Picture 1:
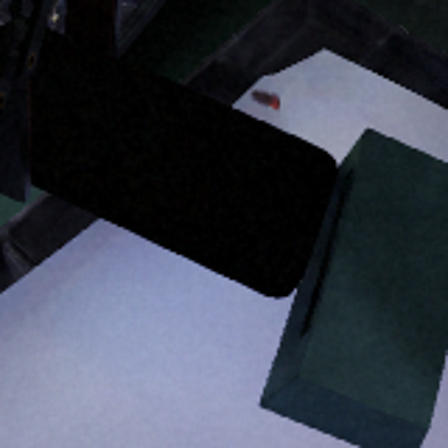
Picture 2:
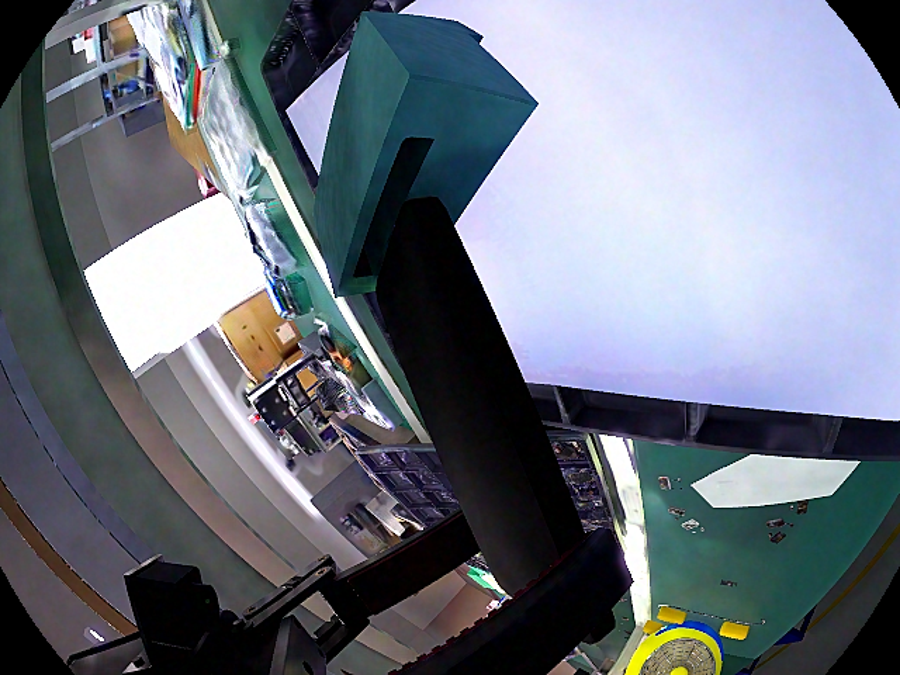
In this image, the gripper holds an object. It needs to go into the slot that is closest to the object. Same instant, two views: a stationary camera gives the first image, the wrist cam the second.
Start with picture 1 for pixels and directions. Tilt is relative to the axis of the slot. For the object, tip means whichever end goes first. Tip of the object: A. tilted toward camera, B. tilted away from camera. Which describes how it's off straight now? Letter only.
A
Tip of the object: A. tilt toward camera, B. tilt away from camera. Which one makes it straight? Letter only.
B
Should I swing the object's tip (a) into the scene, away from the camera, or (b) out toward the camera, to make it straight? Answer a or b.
a
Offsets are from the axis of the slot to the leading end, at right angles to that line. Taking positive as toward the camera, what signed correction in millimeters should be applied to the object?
+11.7 mm
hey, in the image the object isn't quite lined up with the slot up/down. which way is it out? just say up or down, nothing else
up
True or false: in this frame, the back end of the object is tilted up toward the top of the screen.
True
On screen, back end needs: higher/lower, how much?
Lower, 1.9°
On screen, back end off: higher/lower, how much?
Higher, 1.9°
